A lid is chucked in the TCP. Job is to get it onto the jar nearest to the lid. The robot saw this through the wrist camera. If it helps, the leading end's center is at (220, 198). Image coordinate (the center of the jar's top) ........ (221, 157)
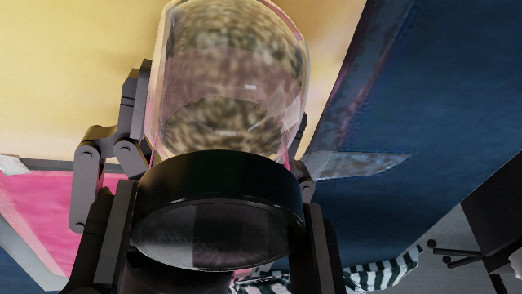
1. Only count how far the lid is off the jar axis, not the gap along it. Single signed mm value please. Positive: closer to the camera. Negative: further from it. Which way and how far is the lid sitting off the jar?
3.3
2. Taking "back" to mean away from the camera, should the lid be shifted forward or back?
back
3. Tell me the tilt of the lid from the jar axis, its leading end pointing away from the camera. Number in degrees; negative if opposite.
1
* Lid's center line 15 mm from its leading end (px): (219, 233)
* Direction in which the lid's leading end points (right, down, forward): [-0.05, -0.78, 0.63]
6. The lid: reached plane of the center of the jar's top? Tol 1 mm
No
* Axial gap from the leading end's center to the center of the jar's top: 23.1 mm
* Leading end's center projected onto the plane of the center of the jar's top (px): (222, 153)
